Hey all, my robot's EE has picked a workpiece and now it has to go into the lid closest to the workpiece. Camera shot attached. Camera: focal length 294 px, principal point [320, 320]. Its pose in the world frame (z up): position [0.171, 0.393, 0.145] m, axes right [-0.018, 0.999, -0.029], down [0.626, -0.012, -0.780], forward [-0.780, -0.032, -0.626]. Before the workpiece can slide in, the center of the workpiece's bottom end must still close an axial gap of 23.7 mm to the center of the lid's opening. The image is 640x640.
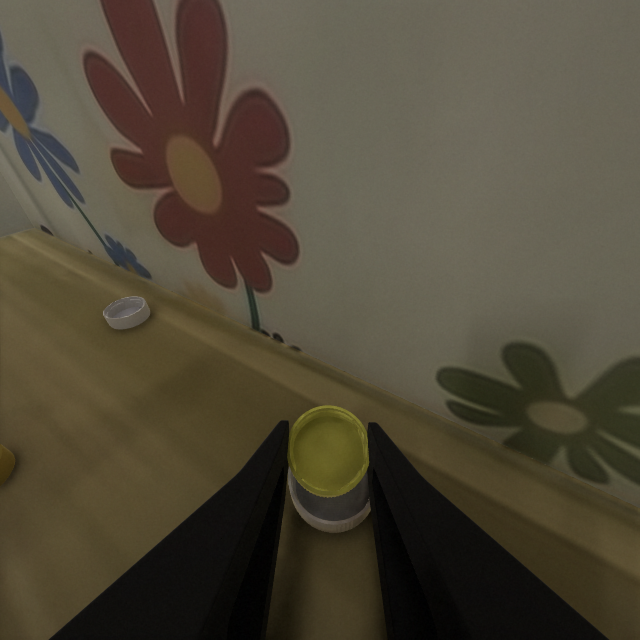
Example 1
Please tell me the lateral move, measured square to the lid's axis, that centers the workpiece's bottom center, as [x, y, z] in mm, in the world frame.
[-3.4, 1.9, 0.0]
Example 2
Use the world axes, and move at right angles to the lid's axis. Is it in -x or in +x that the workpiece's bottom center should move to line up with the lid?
-x
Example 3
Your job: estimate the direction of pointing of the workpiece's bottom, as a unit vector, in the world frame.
[-0.28, -0.03, -0.96]
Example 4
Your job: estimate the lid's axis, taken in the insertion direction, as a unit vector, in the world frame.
[0.00, 0.00, -1.00]
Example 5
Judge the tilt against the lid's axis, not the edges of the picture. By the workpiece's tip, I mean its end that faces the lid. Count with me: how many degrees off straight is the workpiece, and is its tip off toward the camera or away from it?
16 degrees, away from the camera.
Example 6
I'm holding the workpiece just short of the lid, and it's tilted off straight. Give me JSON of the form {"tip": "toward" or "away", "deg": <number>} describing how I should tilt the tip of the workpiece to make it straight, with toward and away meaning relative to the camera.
{"tip": "toward", "deg": 16}
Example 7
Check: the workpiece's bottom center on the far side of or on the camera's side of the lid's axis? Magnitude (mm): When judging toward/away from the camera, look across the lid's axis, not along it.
Camera's side, 3.4 mm
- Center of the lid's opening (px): [332, 471]
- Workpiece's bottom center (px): [328, 452]
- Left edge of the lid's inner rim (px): [290, 471]
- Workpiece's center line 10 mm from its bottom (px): [328, 447]
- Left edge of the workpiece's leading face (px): [289, 452]
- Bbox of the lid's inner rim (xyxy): [290, 432, 375, 521]
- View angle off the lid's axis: 24°
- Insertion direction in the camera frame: [0.03, 0.78, 0.63]
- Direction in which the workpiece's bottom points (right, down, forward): [0.00, 0.58, 0.82]
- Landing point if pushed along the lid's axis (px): [328, 480]
